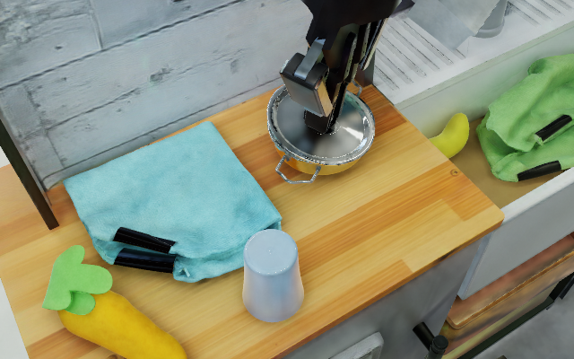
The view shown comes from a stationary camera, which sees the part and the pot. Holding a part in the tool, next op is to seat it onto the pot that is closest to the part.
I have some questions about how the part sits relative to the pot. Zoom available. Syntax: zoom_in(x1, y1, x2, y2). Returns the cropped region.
zoom_in(200, 0, 420, 220)
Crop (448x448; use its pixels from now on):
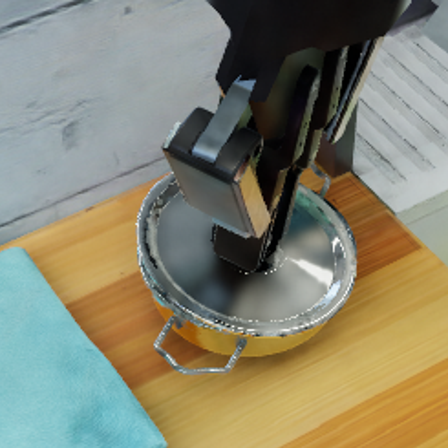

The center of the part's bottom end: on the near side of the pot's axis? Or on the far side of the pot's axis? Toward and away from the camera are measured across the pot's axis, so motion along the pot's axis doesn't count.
near side

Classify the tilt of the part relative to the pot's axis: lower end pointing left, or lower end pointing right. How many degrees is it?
left, 13°

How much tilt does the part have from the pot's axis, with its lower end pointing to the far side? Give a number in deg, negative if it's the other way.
2

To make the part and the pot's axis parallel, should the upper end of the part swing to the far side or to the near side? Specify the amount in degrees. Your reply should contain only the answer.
far side, 2°

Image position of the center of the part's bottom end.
[246, 248]

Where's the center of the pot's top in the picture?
[247, 248]

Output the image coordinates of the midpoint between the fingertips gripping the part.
[251, 243]

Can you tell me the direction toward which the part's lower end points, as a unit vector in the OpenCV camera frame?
[-0.21, 0.56, 0.80]

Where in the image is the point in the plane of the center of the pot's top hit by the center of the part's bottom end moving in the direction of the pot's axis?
[245, 266]
